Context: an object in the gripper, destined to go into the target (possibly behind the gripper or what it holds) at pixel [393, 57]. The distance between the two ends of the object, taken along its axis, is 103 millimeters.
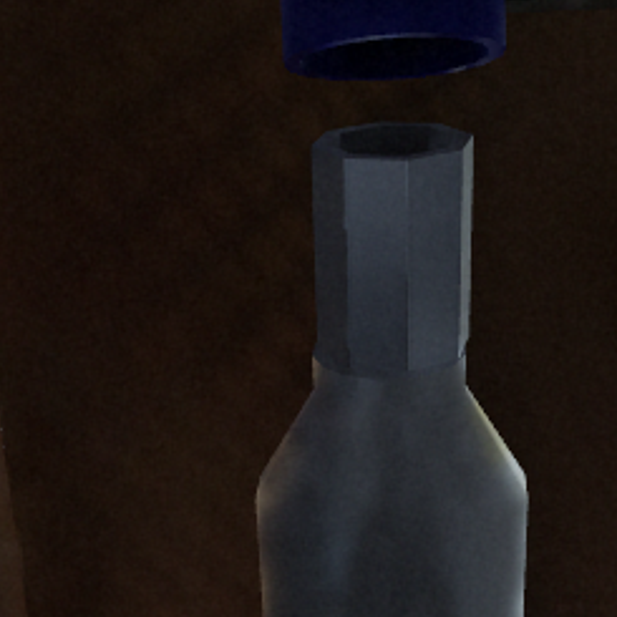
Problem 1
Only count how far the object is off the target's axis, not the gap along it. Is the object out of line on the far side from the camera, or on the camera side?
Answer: On the far side from the camera, 4.5 mm.

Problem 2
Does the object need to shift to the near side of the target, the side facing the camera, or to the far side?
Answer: near

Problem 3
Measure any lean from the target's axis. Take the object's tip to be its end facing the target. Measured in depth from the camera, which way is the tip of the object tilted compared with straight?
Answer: Toward the camera

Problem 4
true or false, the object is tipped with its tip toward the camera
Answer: true
